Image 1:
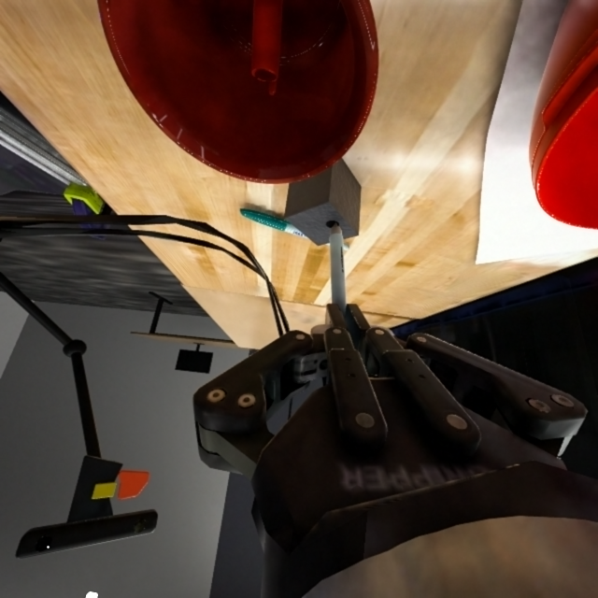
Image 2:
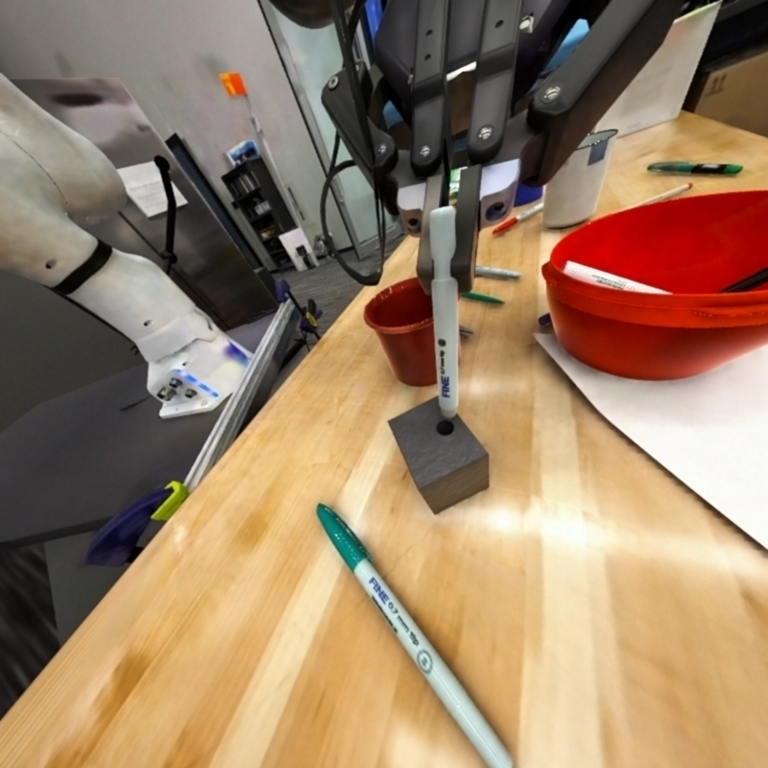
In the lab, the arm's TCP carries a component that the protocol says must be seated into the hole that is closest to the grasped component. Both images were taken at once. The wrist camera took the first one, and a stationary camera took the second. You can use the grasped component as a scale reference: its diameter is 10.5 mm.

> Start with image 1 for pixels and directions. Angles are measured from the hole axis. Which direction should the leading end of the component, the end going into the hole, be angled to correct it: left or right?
right

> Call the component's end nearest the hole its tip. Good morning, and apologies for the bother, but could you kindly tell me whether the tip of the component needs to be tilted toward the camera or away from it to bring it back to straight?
Toward

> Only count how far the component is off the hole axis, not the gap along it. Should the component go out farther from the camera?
Yes

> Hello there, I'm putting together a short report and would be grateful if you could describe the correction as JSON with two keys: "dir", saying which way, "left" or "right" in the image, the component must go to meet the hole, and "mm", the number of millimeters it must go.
{"dir": "left", "mm": 2.4}

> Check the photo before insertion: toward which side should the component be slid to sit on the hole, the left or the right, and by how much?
The left, 2.4 mm
